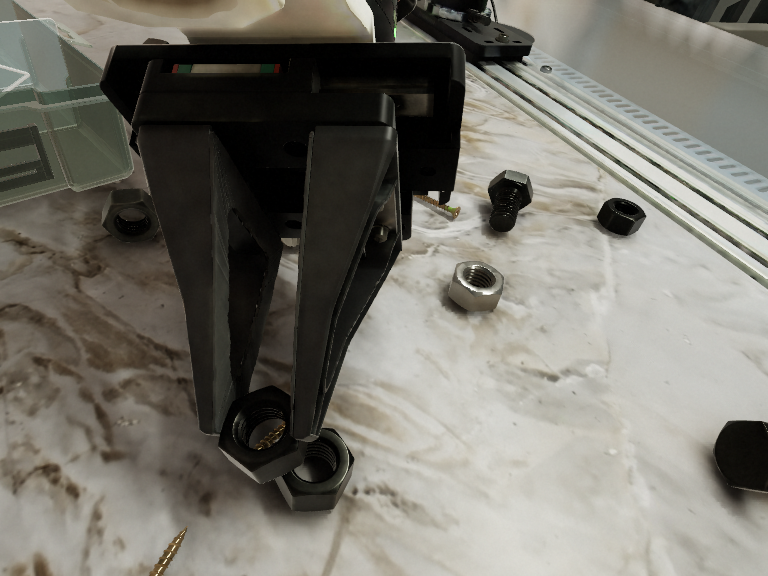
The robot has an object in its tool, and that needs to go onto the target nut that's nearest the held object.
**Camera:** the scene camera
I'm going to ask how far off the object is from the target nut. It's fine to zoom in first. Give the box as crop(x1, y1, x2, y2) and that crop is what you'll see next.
crop(170, 220, 480, 530)
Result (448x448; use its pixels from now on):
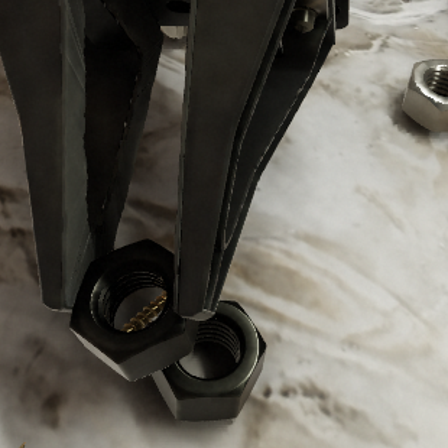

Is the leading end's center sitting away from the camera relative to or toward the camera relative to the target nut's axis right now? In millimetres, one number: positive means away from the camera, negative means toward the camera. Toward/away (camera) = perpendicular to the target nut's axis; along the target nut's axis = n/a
3

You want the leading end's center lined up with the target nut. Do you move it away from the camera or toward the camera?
toward

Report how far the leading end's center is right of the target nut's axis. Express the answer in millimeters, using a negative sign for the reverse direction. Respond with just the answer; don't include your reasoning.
-12

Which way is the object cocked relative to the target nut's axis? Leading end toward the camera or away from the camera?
away

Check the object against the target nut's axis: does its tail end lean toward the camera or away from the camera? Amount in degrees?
6° toward

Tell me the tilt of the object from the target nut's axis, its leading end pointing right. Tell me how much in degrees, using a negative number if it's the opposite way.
10

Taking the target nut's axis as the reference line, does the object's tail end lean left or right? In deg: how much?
10° left
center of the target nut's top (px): (209, 344)
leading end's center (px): (146, 320)
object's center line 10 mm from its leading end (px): (134, 299)
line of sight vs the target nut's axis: 27°
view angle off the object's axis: 26°
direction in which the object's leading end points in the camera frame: [0.03, 0.63, 0.77]

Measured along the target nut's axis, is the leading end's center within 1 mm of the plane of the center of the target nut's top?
no
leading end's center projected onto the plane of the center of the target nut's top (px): (147, 336)
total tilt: 12°
